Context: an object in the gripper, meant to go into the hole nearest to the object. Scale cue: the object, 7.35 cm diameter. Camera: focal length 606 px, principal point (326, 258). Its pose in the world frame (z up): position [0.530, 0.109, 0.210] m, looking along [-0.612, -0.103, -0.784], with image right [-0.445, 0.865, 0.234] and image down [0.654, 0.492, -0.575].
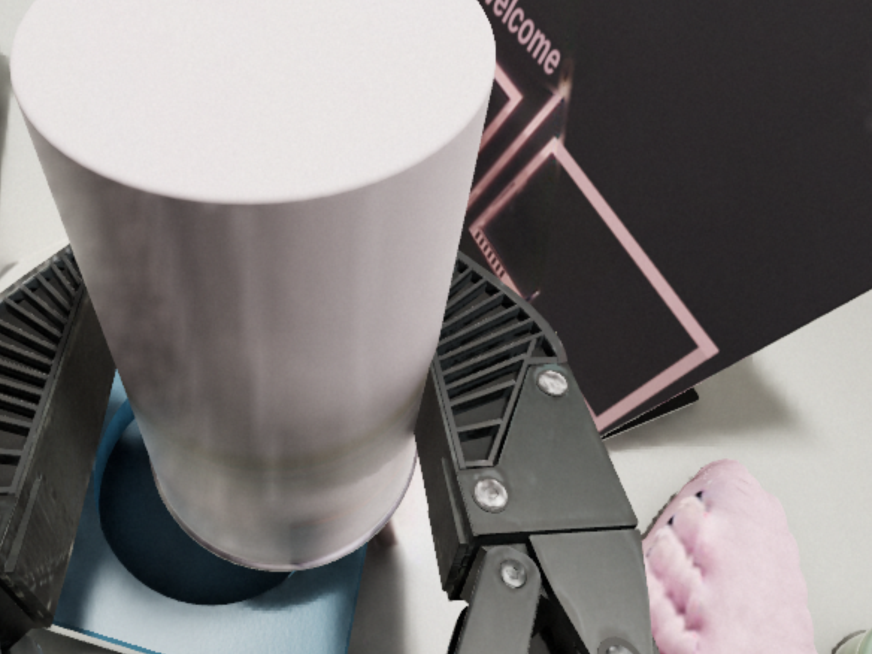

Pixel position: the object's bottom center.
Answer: (285, 422)

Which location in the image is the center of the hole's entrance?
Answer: (219, 467)

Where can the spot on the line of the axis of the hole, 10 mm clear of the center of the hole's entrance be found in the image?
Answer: (222, 457)

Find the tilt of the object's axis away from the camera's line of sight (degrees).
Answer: 22

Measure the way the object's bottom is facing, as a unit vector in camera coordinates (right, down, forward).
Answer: [-0.02, 0.60, 0.80]

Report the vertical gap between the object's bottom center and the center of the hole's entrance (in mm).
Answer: 36.3

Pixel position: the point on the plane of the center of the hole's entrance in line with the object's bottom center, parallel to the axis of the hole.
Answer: (264, 463)

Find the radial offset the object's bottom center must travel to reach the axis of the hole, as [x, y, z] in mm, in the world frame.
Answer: [8.3, -11.6, 0.0]

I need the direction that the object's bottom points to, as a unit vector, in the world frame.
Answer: [-0.09, 0.19, -0.98]

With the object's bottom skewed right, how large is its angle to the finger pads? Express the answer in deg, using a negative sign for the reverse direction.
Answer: 0

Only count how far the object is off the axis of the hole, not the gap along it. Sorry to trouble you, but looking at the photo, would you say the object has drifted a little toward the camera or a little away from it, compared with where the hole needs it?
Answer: away

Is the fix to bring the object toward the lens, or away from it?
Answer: Toward the lens, 6.3 mm.

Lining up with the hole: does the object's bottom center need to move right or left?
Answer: left

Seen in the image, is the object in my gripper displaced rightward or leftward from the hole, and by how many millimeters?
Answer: Rightward, 12.8 mm

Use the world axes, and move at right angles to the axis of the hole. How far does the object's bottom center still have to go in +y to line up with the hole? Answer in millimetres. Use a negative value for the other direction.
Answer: -11.6

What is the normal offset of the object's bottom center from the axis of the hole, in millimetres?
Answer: 14.3
